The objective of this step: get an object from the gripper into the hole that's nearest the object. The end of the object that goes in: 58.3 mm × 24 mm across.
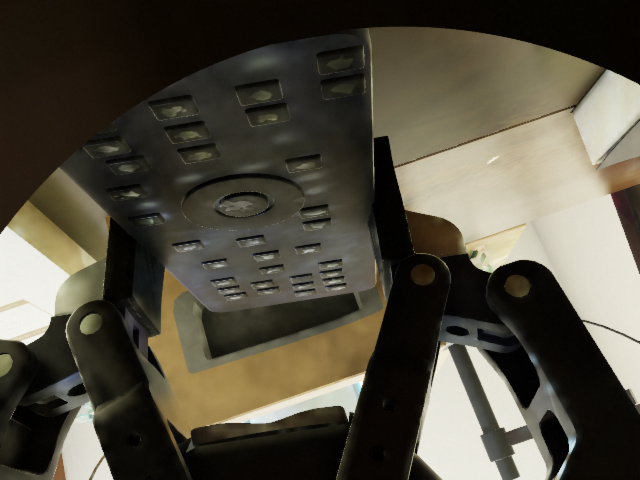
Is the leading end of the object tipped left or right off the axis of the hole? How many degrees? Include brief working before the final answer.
Leading end at [290, 273]
50 mm back along its center line: [266, 218]
If it were straight, that would be at [275, 219]
The difference has a component of 8.7 px left
At about 3.59 px/mm, that's 8.7 / 3.59 = 2.4 mm
Its tail end leans asin(2.4 / 50) = 3° that way, so its leading end points right
=> 3 degrees right
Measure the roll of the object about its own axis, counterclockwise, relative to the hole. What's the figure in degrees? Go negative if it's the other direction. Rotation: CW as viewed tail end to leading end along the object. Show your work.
Across its leading end, its midline runs from [215, 284] to [366, 261]
Matched to the hole, that would run from [218, 298] to [362, 248]
So it's rolled about 11° clockwise
=> -11
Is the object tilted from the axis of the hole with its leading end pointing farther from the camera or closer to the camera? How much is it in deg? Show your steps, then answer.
Leading end at [290, 273]
50 mm back along its center line: [266, 218]
If it were straight, that would be at [275, 219]
The difference has a component of 3.5 px farther from the camera
At about 3.3 px/mm, that's 3.5 / 3.3 = 1.1 mm
Its tail end leans asin(1.1 / 50) = 1° that way, so its leading end points closer to the camera
=> 1 degree closer
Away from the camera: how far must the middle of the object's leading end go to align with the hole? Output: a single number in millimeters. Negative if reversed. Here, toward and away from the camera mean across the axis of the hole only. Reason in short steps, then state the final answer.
Leading end at [290, 273], hole at [276, 304]
Gap along the axis ≈ 10.0 mm
Pushed straight in, it lands at [292, 281]
Its miss has a component of 16.2 px farther from the camera
Scale that way ≈ 2.61 px/mm
Offset = 16.2 / 2.61 = 6.2 mm
=> -6.2
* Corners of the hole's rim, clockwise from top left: [189, 298], [341, 248], [364, 310], [206, 362]
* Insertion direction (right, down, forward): [0.04, 0.35, 0.94]
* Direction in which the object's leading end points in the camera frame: [0.09, 0.35, 0.93]
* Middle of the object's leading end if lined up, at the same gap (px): [273, 296]
